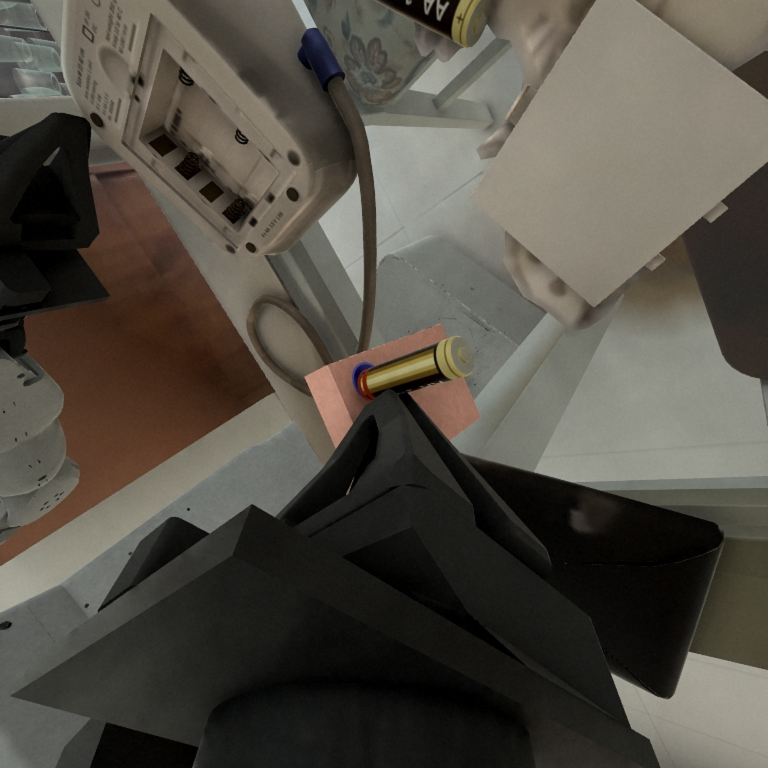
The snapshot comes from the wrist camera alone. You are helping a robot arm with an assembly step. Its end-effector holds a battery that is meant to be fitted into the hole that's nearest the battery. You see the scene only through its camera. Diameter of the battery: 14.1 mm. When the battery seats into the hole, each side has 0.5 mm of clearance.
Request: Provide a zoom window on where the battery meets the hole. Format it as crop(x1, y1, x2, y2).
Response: crop(290, 290, 460, 460)
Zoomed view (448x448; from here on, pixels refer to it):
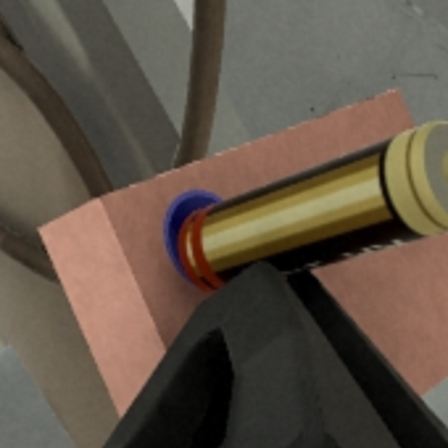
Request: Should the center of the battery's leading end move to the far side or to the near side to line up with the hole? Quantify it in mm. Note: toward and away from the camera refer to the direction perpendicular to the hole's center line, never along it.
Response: far side, 3 mm
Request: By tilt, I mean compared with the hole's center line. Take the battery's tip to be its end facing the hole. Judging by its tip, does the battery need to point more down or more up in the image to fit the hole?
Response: down
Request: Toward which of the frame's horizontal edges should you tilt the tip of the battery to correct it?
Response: Toward the bottom edge
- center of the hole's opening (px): (206, 239)
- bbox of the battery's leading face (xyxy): [174, 210, 241, 295]
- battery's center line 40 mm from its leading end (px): (402, 189)
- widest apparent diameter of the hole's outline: 92 px
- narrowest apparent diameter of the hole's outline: 69 px
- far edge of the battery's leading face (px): (238, 241)
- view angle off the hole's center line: 40.9°
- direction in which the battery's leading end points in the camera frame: [-0.67, 0.22, 0.71]
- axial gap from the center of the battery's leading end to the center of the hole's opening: 3 mm
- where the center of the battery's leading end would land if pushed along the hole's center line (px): (197, 257)
